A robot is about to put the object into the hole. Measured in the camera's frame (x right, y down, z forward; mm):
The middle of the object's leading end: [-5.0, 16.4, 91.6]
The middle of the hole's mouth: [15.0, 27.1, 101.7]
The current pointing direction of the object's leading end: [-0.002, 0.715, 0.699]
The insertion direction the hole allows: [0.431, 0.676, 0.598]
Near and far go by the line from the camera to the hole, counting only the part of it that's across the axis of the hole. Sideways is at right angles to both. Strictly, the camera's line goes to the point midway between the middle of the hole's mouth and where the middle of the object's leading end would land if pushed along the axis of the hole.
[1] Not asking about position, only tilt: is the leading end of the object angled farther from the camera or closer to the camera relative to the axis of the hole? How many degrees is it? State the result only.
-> 15 degrees farther
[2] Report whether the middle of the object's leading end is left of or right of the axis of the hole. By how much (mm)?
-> 10.6 mm left
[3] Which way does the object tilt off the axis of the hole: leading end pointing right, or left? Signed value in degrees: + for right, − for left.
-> -21
